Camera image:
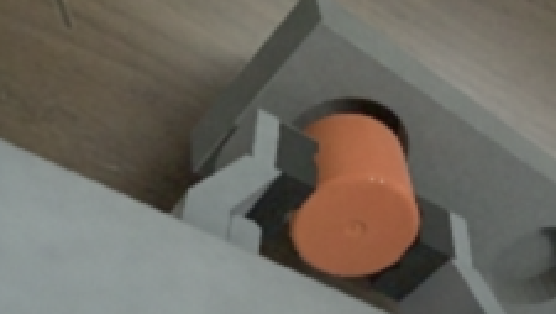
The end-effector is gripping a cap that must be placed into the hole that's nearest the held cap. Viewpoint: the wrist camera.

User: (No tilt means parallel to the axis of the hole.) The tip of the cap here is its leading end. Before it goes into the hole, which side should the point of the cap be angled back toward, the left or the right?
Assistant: It should be angled back toward the left.
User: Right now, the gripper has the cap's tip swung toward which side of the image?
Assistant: Right
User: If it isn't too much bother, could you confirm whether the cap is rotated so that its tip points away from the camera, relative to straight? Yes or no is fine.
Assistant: Yes
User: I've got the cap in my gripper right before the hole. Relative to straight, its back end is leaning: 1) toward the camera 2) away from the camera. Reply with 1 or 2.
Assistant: 1
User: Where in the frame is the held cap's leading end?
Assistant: (345, 163)
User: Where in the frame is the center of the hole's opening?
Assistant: (344, 153)
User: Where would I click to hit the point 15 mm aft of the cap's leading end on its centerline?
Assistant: (351, 202)
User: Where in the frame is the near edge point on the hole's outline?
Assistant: (330, 100)
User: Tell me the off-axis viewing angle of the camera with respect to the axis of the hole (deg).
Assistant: 38
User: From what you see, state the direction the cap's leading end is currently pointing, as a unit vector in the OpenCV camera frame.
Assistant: [-0.13, -0.57, 0.81]
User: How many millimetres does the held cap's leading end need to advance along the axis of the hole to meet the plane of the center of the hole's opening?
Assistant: 4.1 mm
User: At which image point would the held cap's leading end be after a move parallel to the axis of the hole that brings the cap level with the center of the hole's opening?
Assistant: (342, 153)
